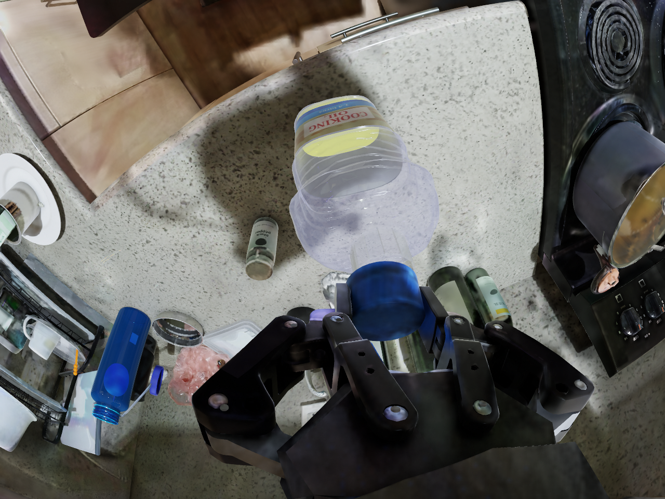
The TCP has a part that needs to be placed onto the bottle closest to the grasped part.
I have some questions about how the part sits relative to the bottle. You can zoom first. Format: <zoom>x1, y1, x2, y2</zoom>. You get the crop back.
<zoom>320, 210, 460, 350</zoom>
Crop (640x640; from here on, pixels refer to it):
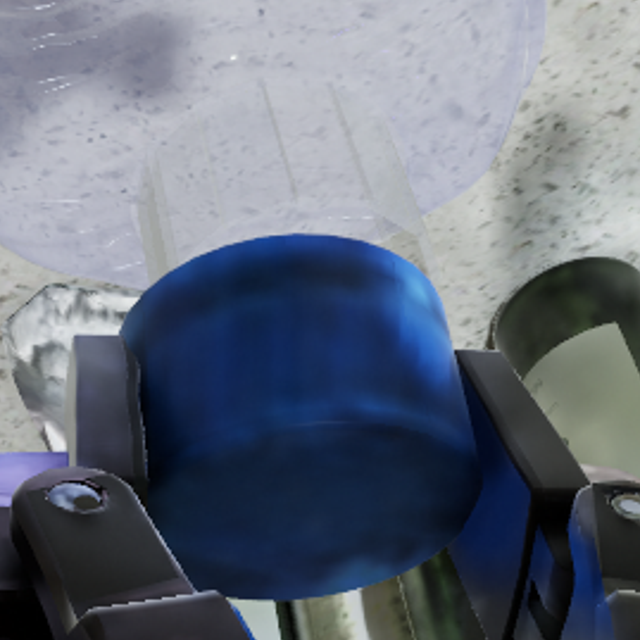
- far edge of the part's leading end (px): (304, 425)
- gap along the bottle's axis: 1.8 mm
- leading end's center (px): (280, 338)
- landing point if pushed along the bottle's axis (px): (277, 327)
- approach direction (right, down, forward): [-0.07, -0.67, 0.74]
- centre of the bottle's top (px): (300, 303)

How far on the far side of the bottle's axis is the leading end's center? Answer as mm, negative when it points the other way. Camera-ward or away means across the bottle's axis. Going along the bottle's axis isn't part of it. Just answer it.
3.4
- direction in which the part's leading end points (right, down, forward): [-0.01, -0.73, 0.69]
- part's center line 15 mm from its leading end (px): (293, 439)

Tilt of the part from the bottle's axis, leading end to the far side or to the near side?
near side

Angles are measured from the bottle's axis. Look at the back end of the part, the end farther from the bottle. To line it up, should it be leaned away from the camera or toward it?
Toward it
